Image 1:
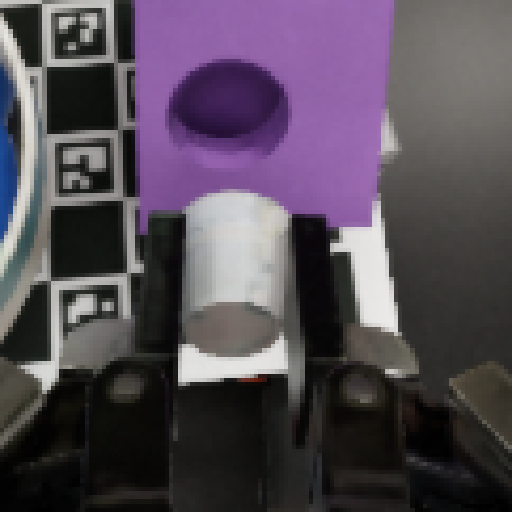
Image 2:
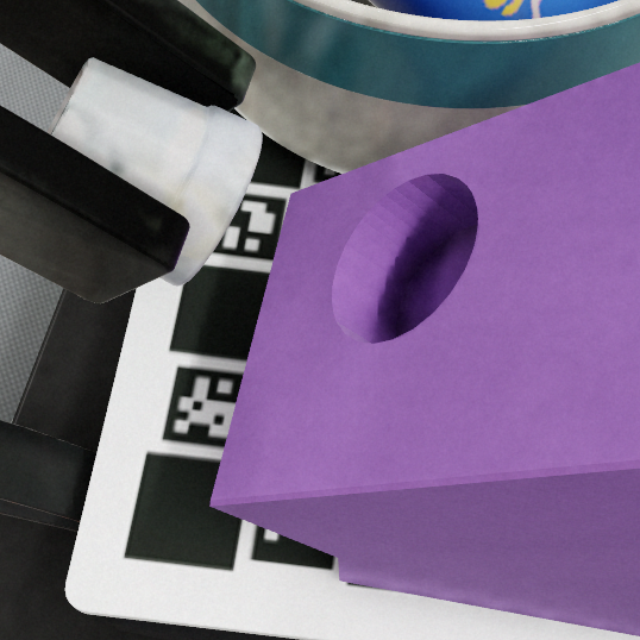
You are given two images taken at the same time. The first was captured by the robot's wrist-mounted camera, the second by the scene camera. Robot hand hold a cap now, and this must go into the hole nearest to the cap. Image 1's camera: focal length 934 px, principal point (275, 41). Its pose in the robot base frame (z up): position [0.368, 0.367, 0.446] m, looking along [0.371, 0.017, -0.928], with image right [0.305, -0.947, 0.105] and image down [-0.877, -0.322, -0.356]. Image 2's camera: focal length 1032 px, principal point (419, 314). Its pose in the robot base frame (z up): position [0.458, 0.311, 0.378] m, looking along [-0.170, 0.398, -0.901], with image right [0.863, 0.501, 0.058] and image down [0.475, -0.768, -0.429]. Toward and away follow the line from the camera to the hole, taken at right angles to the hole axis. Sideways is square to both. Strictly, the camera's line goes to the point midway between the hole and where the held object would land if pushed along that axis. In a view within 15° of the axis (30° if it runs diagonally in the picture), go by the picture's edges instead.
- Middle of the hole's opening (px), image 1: (228, 116)
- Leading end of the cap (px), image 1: (233, 230)
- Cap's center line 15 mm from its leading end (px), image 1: (232, 291)
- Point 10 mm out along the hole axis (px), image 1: (231, 138)
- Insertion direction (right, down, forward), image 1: [-0.11, -0.40, 0.91]
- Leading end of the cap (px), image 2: (219, 207)
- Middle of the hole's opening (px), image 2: (401, 255)
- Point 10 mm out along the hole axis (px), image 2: (352, 221)
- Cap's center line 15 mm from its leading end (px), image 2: (119, 153)
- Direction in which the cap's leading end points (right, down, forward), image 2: [0.81, 0.43, 0.40]
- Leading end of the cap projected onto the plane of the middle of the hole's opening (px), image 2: (328, 276)
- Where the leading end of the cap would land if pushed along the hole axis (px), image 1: (227, 175)

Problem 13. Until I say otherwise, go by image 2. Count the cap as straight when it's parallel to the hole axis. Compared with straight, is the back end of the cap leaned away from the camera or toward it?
Away from the camera

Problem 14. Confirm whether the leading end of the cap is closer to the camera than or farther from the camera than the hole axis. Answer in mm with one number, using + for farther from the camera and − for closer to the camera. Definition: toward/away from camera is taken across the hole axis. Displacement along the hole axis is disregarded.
12

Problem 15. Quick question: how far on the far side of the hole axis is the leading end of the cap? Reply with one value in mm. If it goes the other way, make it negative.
12
